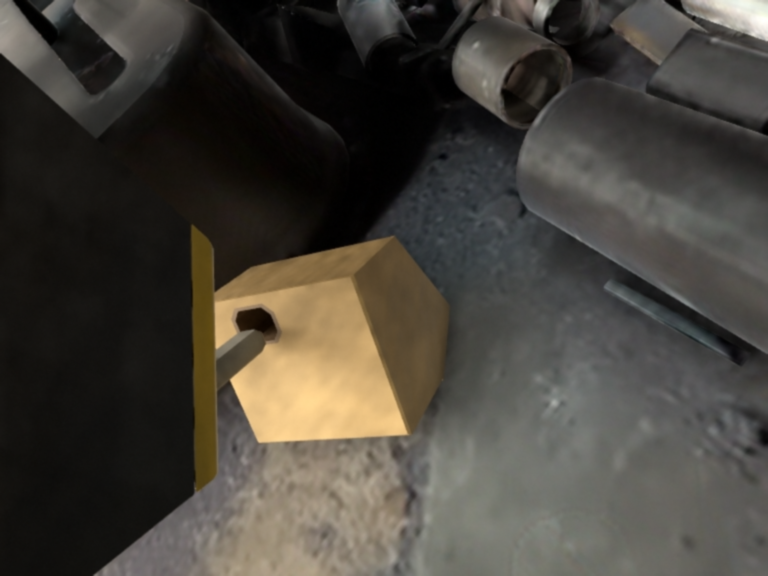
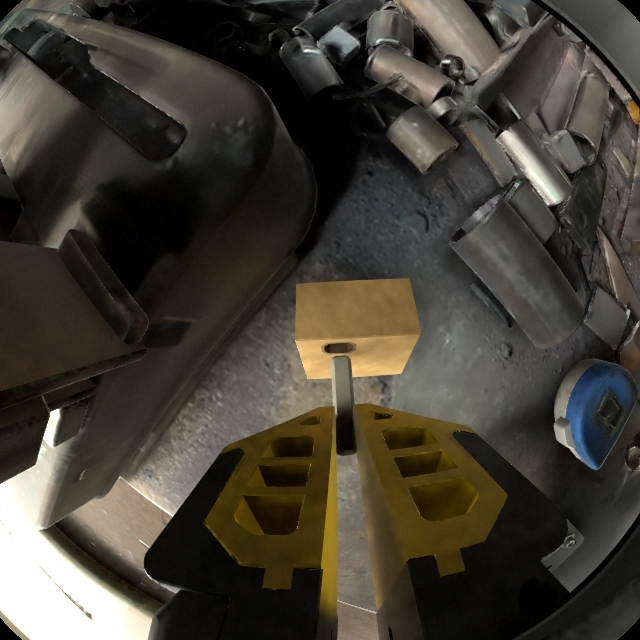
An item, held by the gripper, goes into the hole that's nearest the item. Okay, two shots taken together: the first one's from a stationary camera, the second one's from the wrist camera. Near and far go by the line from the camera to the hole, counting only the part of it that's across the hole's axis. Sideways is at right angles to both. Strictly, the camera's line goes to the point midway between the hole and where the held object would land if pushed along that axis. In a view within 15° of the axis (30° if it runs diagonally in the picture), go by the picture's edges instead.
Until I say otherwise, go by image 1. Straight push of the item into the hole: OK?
Not yet. Move the item 2 mm up in the image. Then guide it straight in.
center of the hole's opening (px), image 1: [256, 325]
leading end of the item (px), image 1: [254, 338]
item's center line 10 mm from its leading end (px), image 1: [229, 359]
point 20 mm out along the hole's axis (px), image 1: [202, 370]
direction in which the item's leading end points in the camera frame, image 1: [0.37, -0.37, 0.85]
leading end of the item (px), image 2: [340, 357]
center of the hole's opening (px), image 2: [338, 348]
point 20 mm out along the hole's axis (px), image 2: [341, 402]
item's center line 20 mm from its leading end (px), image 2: [344, 411]
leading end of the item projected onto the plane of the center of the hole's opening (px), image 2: [340, 350]
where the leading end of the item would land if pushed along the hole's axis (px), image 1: [260, 333]

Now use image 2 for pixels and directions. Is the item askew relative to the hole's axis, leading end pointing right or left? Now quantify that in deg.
left, 1°

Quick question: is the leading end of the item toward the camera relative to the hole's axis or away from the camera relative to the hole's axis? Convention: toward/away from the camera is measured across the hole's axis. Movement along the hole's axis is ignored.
away

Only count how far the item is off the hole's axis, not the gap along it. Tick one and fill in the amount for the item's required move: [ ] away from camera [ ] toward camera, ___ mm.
Toward camera, 2 mm
